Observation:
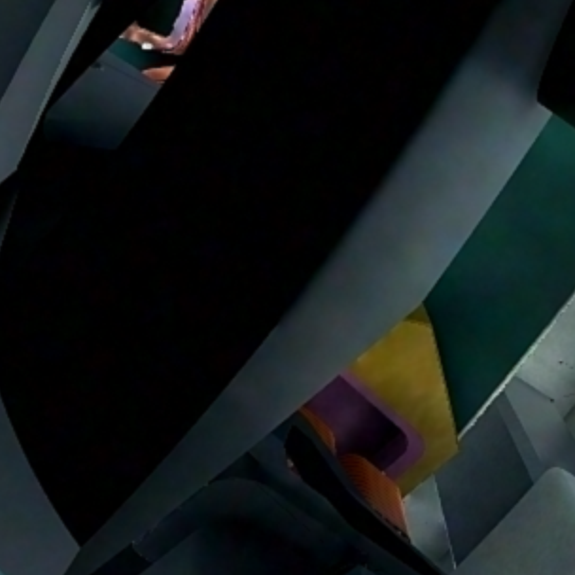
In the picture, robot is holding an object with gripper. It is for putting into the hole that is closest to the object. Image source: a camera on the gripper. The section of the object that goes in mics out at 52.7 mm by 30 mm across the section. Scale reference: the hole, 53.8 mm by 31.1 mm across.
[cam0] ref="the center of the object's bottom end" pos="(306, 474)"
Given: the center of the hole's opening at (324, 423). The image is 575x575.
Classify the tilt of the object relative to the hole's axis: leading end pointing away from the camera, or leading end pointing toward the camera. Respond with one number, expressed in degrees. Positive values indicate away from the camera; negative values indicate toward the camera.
-3
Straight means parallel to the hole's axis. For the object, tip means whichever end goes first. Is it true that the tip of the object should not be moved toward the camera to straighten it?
Yes
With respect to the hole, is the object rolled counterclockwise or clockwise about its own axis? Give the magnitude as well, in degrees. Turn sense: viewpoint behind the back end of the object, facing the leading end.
clockwise, 2°
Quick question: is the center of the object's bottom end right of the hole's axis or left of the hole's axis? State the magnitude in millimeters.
left, 4.9 mm
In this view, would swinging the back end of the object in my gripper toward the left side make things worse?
No
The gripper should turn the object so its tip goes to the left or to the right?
So the tip goes to the right.
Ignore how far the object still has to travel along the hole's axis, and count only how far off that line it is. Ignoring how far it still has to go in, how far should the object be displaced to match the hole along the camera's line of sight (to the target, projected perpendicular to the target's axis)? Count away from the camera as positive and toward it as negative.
+2.2 mm
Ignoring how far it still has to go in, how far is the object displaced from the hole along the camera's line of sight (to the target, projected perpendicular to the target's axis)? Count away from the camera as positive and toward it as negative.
-2.2 mm
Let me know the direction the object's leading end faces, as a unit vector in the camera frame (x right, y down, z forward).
[0.03, -0.37, 0.93]
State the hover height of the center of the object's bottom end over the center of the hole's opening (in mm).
32.7 mm
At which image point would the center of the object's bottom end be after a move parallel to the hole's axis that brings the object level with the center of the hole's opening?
(309, 417)
